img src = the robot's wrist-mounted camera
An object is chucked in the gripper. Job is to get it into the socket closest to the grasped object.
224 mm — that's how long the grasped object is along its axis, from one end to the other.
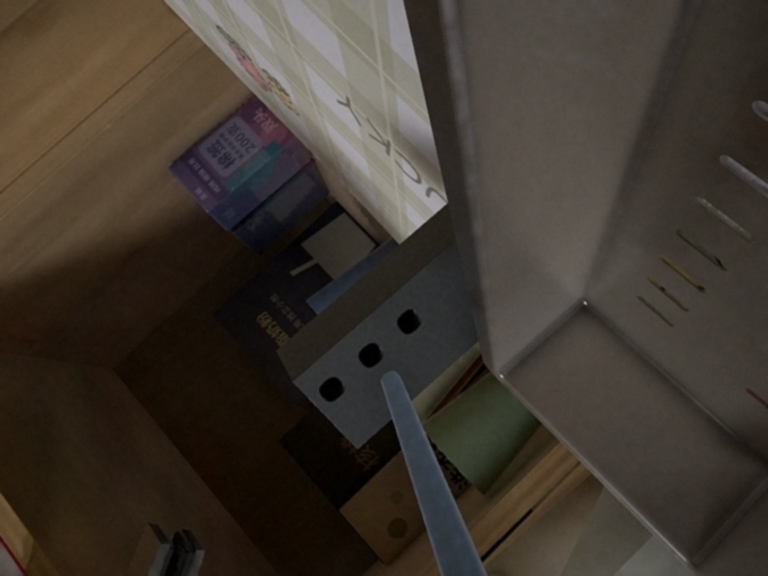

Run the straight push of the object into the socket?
No. Tilt the object's back end 12° to the right, pivoting on its leading end. Shift the object 3 mm to the right and 3 mm toward the bottom of the picture. Then push it straight in.
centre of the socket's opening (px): (370, 355)
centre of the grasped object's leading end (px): (390, 379)
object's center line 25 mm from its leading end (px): (407, 424)
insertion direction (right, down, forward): [-0.34, -0.27, 0.90]
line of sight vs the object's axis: 25°
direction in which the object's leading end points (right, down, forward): [-0.14, -0.27, 0.95]
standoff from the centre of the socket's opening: 24 mm
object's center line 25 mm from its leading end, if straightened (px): (429, 422)
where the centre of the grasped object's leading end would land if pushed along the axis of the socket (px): (362, 346)
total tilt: 12°
